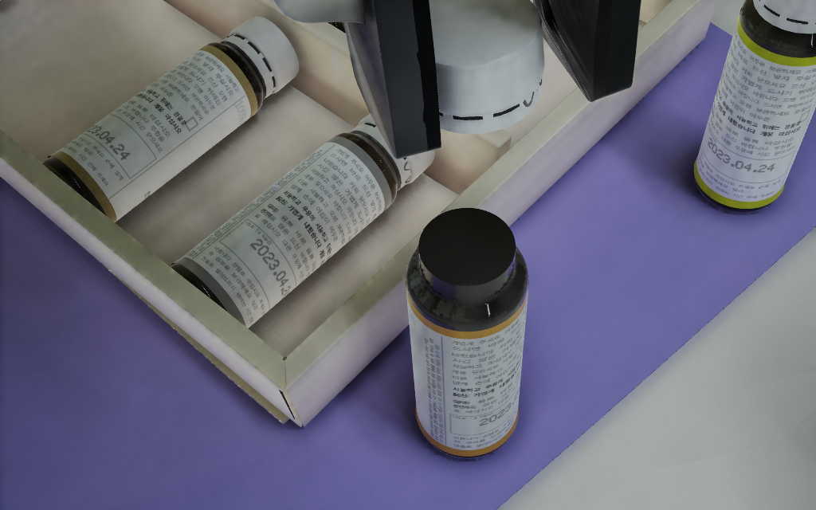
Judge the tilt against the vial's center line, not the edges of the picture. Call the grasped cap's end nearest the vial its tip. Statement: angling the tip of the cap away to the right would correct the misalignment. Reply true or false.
false
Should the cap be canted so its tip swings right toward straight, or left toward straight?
Left
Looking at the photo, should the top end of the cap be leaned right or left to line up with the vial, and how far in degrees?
Right, 4°
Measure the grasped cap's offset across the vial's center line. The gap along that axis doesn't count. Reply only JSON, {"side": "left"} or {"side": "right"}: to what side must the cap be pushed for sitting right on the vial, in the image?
{"side": "left"}
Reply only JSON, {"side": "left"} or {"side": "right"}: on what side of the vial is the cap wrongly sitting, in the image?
{"side": "right"}
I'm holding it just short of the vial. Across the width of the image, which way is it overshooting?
To the right.
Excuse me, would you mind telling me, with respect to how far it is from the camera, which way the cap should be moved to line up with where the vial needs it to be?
Nearer the camera
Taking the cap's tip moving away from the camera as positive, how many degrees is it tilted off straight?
-6°
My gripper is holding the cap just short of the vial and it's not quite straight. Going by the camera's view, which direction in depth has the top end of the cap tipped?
Away from the camera
